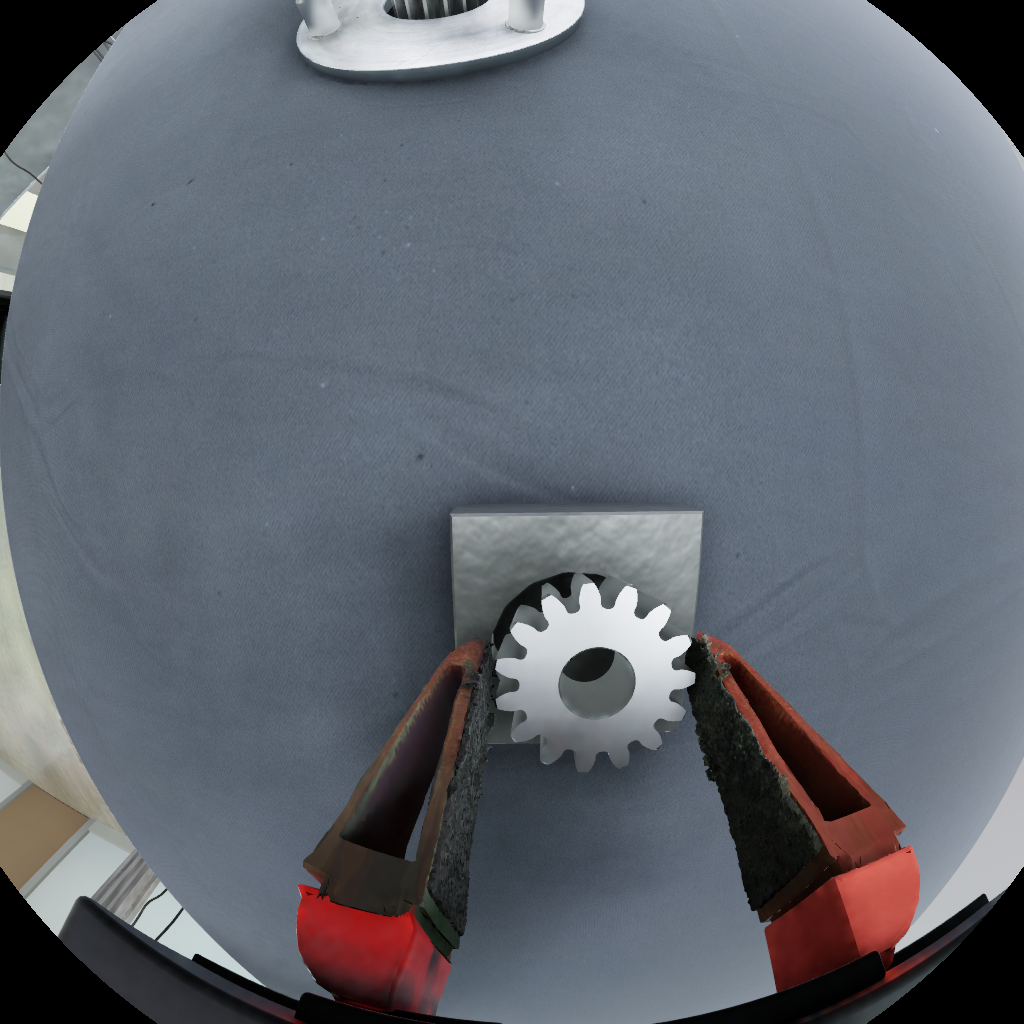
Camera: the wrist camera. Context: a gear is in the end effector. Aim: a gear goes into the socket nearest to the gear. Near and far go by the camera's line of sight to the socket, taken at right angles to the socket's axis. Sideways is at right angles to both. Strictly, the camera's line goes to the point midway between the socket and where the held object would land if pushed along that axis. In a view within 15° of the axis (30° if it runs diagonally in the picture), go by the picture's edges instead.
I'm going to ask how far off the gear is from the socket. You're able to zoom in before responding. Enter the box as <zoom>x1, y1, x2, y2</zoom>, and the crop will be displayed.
<zoom>450, 490, 740, 780</zoom>
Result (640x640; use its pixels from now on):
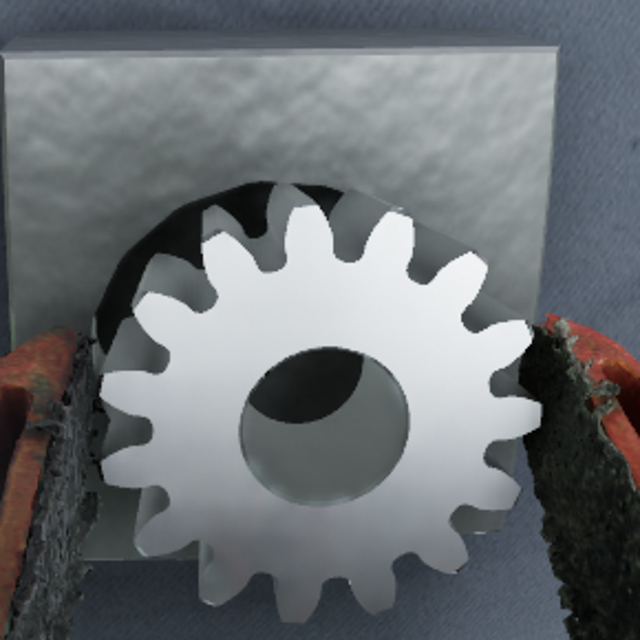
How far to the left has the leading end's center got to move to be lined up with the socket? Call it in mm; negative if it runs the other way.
2.9
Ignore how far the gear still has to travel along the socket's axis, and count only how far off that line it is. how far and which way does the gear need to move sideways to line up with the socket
2.9 mm left
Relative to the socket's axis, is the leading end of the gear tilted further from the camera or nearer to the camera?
Further
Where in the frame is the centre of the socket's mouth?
(268, 351)
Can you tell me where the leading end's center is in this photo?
(299, 361)
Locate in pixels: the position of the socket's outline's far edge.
(319, 485)
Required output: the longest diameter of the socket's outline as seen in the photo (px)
353 px
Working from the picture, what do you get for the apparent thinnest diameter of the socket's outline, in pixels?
307 px
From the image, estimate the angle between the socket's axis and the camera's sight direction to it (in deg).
27°
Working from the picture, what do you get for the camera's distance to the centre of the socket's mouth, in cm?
11.8 cm
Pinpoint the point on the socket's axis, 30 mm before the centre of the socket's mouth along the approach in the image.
(314, 483)
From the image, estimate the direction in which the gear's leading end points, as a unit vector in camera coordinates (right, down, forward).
[0.07, 0.08, 0.99]
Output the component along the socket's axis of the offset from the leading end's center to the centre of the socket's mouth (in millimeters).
5.8 mm
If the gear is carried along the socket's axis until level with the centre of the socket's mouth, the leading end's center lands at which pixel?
(290, 341)
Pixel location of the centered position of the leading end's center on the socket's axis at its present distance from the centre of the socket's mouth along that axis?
(276, 371)
